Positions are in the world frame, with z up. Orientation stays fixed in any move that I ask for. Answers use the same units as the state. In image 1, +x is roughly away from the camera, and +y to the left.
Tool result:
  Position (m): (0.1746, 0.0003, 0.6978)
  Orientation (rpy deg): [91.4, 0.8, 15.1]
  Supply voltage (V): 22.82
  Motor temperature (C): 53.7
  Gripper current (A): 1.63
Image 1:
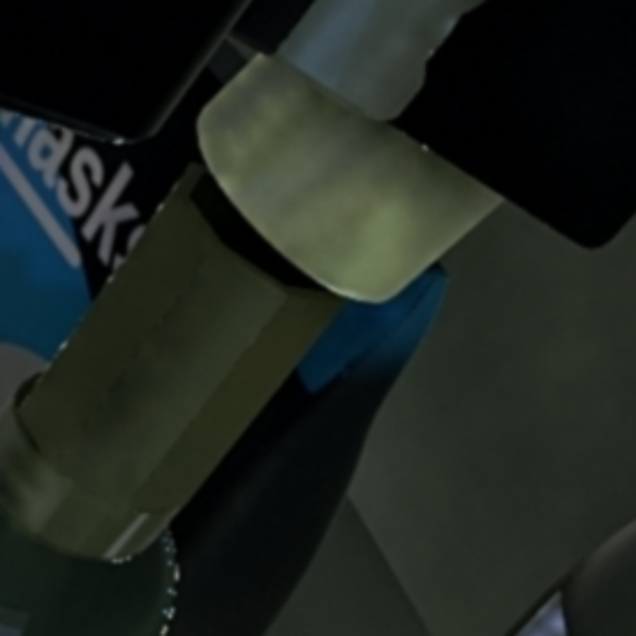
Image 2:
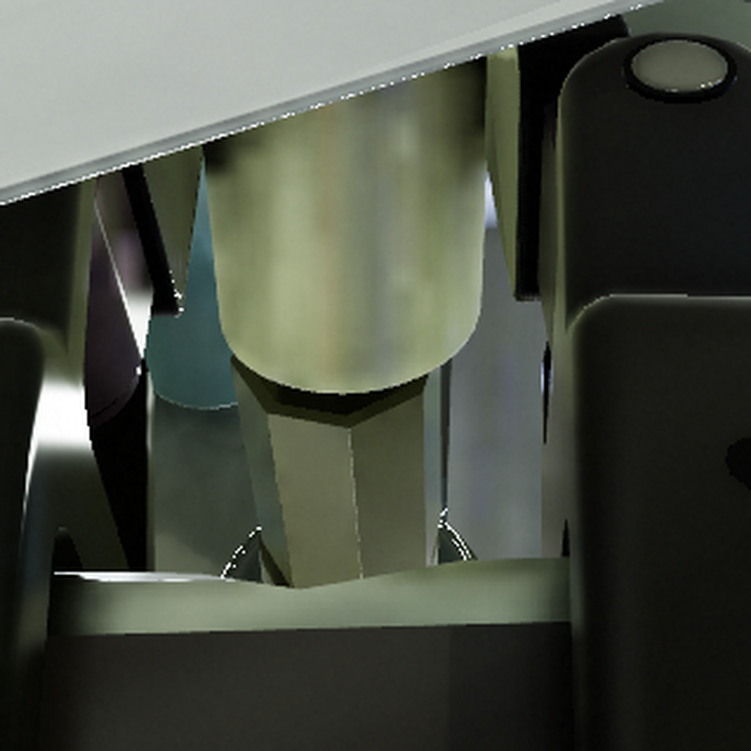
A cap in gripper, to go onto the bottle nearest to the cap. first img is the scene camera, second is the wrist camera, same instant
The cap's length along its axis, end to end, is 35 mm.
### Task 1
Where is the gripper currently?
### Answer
(0.1746, 0.0003, 0.6978)
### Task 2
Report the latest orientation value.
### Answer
[91.4, 0.8, 15.1]
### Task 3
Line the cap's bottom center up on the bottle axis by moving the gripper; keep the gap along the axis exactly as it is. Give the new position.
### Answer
(0.1762, 0.0010, 0.6978)
